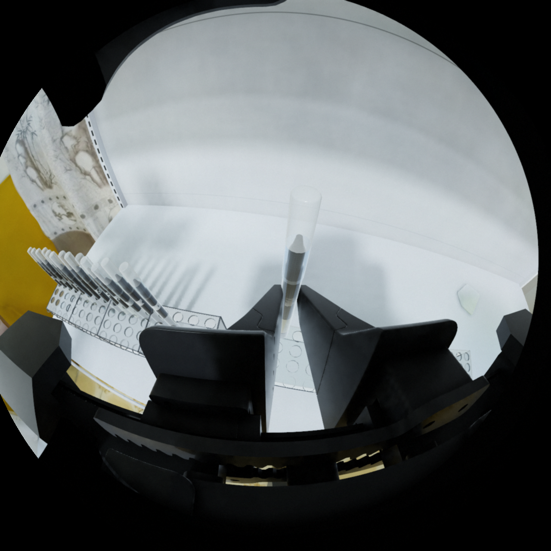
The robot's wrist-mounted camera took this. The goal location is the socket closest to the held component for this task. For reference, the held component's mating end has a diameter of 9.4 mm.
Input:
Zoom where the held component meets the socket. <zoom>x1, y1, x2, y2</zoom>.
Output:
<zoom>240, 300, 340, 400</zoom>
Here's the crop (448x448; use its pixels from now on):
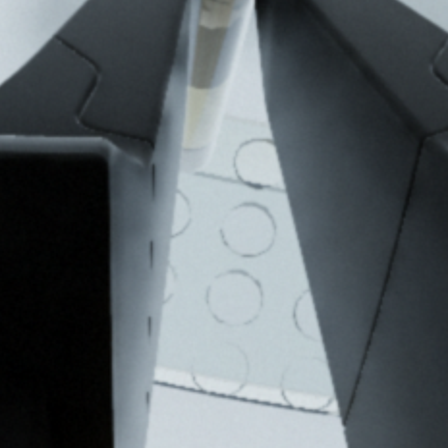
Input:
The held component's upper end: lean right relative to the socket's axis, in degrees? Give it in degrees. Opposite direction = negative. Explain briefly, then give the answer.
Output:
Bottom at [187, 149]
50 mm back along its center line: [208, 37]
If it were straight, that would be at [212, 36]
The difference has a component of 3.7 px left
At about 7.26 px/mm, that's 3.7 / 7.26 = 0.5 mm
Its upper end leans asin(0.5 / 50) = 1° that way, so its bottom points right
Answer: -1
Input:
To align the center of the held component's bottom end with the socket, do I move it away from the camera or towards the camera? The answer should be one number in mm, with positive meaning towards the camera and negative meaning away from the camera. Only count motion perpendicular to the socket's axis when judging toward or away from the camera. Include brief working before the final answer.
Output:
Bottom at [187, 149], socket at [163, 211]
Gap along the axis ≈ 30.2 mm
Pushed straight in, it lands at [177, 192]
Its miss has a component of 21.3 px away from the camera
Scale that way ≈ 4.42 px/mm
Offset = 21.3 / 4.42 = 4.8 mm
Answer: 4.8
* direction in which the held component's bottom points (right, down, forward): [-0.03, 0.56, 0.83]
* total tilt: 1°
